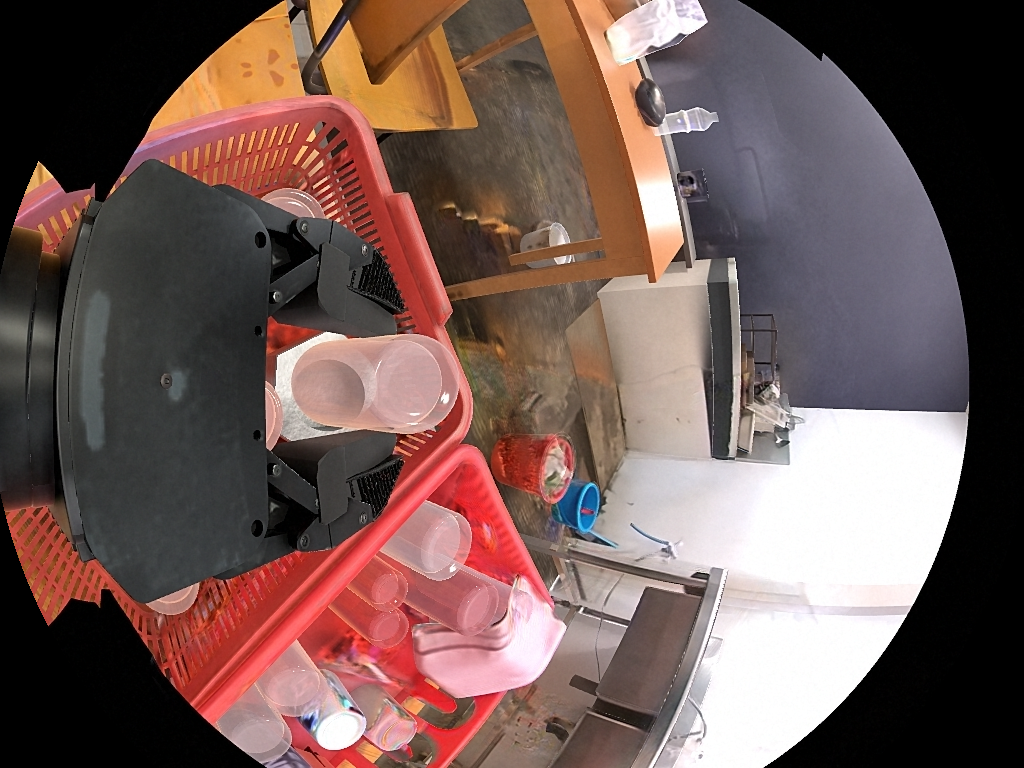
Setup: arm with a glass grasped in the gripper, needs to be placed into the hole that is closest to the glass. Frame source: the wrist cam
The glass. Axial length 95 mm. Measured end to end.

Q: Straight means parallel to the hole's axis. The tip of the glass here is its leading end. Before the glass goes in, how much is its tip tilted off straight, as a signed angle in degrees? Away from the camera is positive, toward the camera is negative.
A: +2°
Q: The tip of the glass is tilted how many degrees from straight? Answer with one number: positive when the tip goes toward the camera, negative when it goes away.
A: -2°
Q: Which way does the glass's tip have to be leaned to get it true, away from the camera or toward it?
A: Toward
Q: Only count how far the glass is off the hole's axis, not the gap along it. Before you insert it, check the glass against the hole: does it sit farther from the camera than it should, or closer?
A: Closer
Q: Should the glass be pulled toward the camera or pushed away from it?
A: pushed
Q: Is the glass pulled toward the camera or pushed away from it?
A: pulled
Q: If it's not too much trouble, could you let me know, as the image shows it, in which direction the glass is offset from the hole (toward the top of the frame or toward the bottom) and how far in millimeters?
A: Toward the top of the frame, 9.3 mm
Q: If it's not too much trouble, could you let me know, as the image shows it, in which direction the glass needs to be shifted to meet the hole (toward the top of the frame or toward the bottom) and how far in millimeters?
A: Toward the bottom of the frame, 9.3 mm
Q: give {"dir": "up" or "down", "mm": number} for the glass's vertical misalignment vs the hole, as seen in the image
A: {"dir": "up", "mm": 9.3}
